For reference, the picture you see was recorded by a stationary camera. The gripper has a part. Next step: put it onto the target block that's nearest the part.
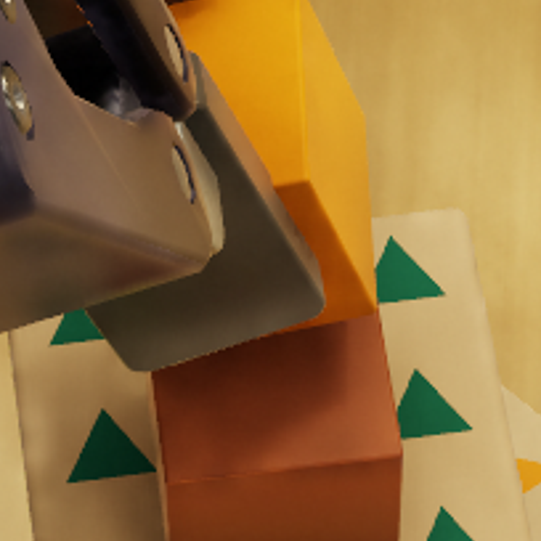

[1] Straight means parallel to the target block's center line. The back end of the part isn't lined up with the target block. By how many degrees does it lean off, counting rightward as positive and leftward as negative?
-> -17°

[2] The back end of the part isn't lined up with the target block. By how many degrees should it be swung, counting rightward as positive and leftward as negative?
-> +17°

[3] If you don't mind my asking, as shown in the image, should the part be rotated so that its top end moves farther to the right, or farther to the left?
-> Its top end should move 17° farther to the right.

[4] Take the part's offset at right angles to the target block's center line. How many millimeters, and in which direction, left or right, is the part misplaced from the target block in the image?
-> 1.3 mm, left

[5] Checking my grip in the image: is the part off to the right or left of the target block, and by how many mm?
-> Left, 1.3 mm

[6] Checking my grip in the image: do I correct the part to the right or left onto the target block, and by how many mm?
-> Right, 1.3 mm

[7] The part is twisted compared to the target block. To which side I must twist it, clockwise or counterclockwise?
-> Counterclockwise

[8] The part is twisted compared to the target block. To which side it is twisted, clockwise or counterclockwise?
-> Clockwise

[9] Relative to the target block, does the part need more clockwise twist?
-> No.

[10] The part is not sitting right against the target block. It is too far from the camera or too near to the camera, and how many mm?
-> Too far from the camera, by 12.3 mm.

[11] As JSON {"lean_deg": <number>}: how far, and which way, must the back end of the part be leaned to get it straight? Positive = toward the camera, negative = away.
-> {"lean_deg": 2}
